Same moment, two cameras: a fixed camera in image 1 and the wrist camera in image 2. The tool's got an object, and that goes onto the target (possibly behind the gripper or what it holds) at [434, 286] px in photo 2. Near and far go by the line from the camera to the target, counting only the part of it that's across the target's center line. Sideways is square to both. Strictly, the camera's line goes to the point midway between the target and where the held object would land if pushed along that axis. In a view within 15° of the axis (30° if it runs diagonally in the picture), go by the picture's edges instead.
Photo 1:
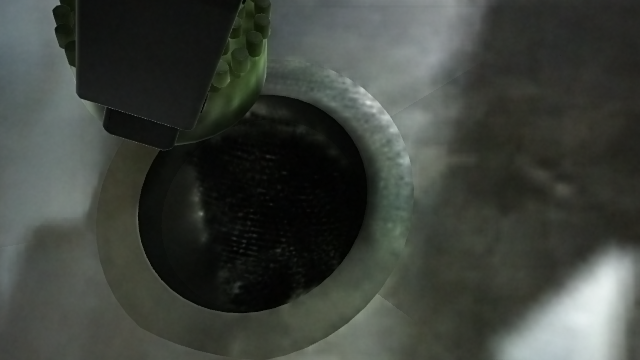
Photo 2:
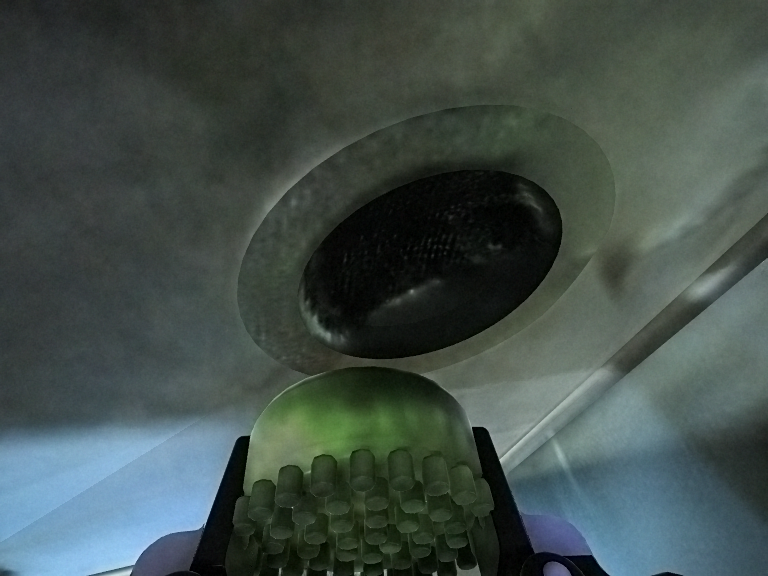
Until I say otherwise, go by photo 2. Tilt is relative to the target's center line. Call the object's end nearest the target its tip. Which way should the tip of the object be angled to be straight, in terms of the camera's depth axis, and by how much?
Toward the camera, 15°

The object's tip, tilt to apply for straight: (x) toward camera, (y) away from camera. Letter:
x
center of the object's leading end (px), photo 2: x=362, y=431
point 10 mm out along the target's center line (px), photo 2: x=445, y=312
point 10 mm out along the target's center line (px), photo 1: x=241, y=184
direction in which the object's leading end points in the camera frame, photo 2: [-0.08, -0.60, 0.79]
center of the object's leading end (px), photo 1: x=174, y=77
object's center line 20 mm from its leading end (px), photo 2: x=365, y=499
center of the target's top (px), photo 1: x=249, y=195
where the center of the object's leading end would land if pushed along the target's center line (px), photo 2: x=342, y=345

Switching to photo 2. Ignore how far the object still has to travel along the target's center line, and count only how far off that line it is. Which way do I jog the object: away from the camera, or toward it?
toward

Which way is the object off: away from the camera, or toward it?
away
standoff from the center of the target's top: 31 mm
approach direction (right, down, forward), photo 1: [0.17, 0.41, 0.90]

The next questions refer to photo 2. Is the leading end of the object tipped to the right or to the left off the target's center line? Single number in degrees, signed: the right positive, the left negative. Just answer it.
7
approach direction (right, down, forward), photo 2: [-0.25, -0.75, 0.61]
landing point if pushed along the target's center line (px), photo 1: x=203, y=121
